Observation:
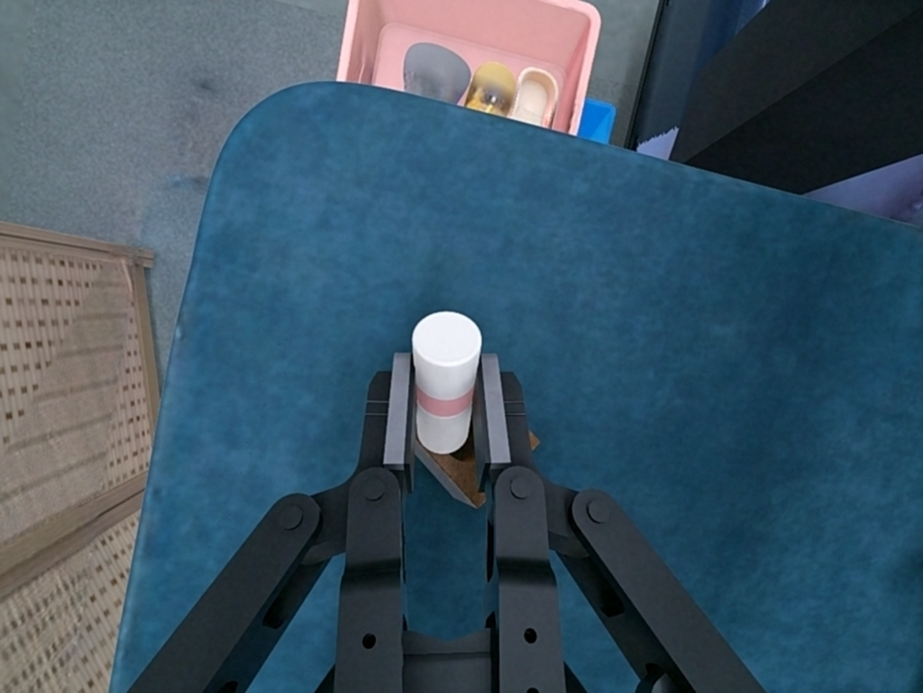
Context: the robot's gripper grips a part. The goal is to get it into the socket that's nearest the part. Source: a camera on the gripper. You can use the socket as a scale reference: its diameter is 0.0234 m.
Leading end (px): (442, 430)
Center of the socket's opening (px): (469, 432)
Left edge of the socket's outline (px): (440, 432)
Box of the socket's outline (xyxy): [441, 404, 497, 462]
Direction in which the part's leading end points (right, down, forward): [-0.06, 0.60, 0.80]
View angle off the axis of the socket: 13°
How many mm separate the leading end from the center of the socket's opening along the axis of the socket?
Hard to tell from nearly end-on: probably 0 to 10 mm. A look from the side would settle it.
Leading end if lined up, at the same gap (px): (471, 432)
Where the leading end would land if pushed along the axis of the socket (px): (441, 431)
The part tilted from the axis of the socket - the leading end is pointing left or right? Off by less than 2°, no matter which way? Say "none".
Right
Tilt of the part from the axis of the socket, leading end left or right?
Right
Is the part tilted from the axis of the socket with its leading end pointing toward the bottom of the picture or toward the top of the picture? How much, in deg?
22° down
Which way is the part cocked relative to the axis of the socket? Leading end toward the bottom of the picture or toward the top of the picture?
Down
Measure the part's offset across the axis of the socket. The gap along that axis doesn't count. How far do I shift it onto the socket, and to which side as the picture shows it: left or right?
12 mm to the right
